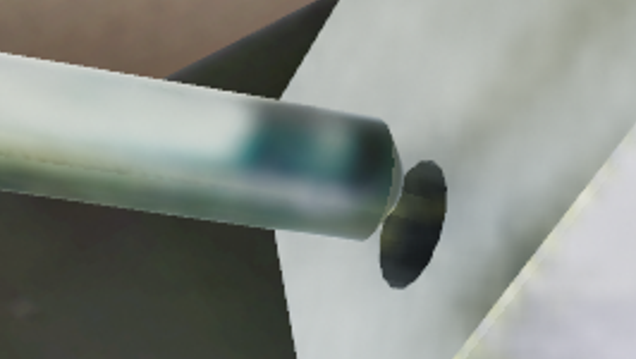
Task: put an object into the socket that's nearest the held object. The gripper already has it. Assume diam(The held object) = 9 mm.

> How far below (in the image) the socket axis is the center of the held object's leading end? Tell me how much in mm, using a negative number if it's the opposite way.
-2
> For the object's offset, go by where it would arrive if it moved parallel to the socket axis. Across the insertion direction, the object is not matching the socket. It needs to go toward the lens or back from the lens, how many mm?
Toward the lens, 1 mm.
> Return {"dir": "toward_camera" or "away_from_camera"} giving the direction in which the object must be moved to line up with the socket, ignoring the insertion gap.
{"dir": "toward_camera"}
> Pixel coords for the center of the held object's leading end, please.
(392, 183)
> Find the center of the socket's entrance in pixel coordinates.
(412, 224)
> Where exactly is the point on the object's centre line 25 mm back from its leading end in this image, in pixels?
(62, 131)
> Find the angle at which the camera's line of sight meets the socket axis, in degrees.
63°
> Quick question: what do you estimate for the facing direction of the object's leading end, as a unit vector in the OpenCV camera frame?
[0.93, 0.09, 0.36]
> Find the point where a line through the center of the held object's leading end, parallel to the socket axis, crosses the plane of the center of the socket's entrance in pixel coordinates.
(414, 190)
